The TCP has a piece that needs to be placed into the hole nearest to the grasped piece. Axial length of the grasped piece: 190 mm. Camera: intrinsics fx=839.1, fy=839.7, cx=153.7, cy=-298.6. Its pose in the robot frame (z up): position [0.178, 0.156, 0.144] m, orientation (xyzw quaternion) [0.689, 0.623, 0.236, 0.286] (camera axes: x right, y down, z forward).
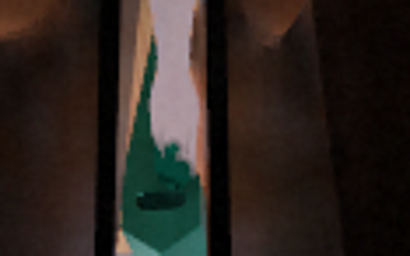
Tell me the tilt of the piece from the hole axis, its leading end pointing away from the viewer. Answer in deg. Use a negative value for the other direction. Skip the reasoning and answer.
4
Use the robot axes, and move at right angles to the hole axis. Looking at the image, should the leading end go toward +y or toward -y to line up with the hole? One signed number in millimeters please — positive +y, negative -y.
-5
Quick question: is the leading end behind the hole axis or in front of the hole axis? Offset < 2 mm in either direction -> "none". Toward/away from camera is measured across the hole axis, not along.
none
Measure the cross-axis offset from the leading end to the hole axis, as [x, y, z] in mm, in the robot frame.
[0.0, -4.9, 2.2]
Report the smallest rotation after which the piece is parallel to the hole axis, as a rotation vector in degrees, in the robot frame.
[0, -2, 5]
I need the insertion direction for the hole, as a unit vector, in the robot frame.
[1.00, 0.00, 0.00]
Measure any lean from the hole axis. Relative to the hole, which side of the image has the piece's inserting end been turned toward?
Left
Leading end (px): [175, 188]
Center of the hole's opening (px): [160, 200]
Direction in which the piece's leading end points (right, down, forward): [0.02, 0.70, 0.71]
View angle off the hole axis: 17 deg
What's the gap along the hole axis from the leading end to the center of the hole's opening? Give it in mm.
Unclear at this size: probably 0 to 30 mm. A closer look would settle it.
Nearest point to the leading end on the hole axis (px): [159, 196]
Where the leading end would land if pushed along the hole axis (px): [176, 192]
